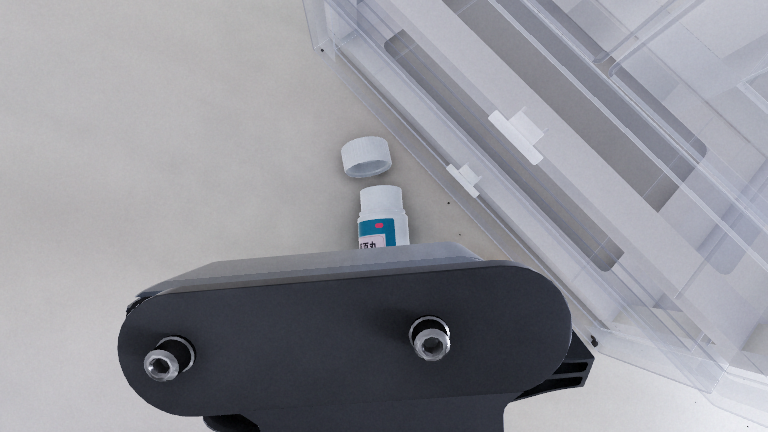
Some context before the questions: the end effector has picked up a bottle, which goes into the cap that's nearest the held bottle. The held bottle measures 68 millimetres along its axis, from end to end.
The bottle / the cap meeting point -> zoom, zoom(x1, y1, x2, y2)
zoom(300, 140, 430, 270)
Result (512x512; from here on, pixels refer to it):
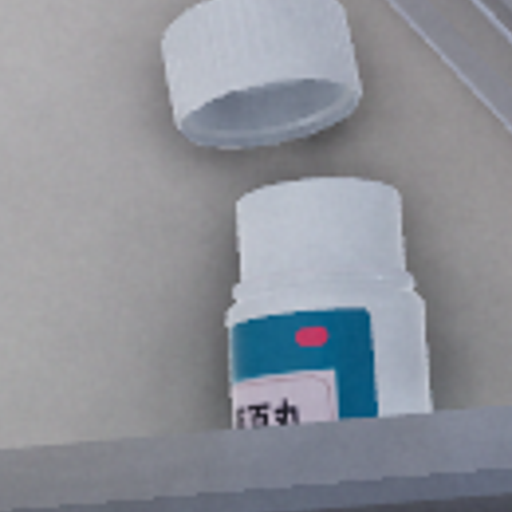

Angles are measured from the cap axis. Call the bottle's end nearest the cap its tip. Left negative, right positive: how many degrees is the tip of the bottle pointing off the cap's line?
7.5°

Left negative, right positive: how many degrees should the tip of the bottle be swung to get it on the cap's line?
-7.5°

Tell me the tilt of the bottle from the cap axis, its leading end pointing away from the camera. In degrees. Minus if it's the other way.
1.0

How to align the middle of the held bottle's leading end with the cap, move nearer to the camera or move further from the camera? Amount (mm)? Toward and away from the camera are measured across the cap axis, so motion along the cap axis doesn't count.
Hard to tell from this view: somewhere between 9 mm nearer and 1 mm further. I'd look again from closer, or from another side.
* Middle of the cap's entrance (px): [270, 115]
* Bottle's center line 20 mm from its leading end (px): [325, 305]
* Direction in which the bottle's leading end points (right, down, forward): [-0.07, -0.98, 0.17]
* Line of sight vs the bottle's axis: 74.7°
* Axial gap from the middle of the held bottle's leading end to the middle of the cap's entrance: 18 mm
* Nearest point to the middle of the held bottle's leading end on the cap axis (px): [288, 205]
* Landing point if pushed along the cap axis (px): [300, 112]
